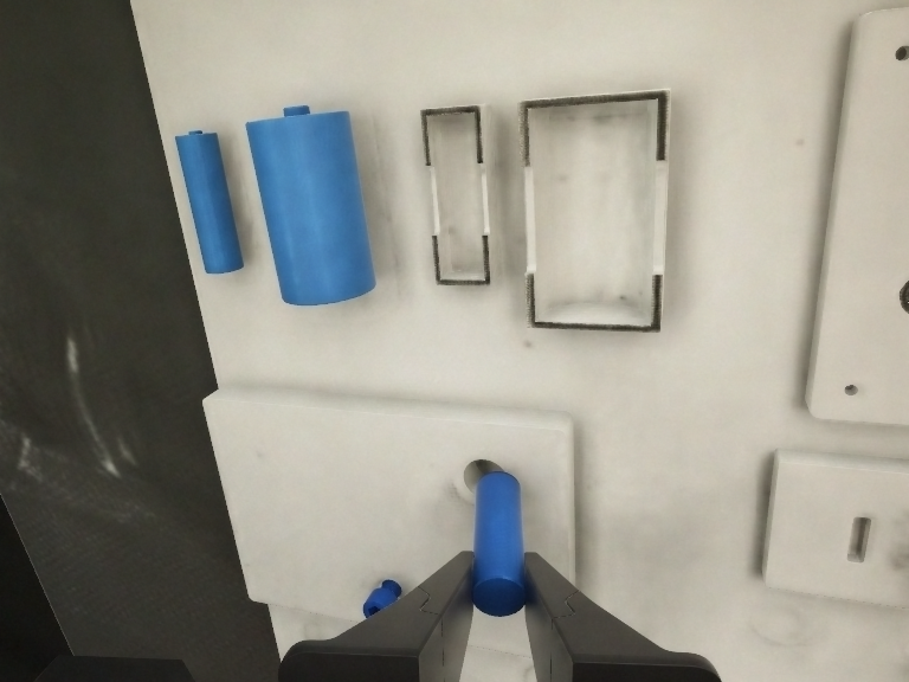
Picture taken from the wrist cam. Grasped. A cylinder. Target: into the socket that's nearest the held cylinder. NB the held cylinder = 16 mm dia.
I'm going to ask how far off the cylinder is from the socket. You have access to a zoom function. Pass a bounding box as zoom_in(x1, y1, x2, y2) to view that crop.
zoom_in(330, 370, 570, 610)
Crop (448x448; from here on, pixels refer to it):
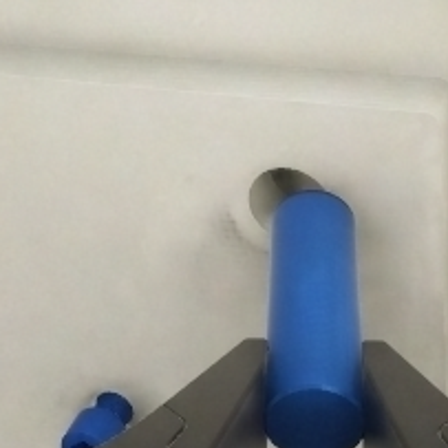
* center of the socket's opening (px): [289, 206]
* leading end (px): [313, 222]
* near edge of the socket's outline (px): [304, 174]
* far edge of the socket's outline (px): [275, 237]
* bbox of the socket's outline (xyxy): [248, 168, 330, 242]
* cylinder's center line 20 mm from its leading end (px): [313, 294]
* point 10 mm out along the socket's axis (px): [275, 235]
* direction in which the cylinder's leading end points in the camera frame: [0.06, -0.42, 0.90]
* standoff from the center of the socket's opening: 4.3 mm
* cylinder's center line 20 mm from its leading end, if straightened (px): [283, 286]
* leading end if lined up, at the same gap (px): [283, 218]
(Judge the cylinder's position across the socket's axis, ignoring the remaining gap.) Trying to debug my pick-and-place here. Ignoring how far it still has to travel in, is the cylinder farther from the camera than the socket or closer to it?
Closer
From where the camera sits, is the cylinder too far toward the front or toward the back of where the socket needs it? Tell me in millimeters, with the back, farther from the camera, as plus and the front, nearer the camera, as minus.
-2.4 mm
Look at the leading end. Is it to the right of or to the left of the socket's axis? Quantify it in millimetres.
5.4 mm right
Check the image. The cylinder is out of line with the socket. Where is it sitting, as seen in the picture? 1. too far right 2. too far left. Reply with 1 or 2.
1
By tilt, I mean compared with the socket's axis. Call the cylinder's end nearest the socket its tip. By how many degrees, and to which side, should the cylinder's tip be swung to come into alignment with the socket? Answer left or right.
15 degrees, right
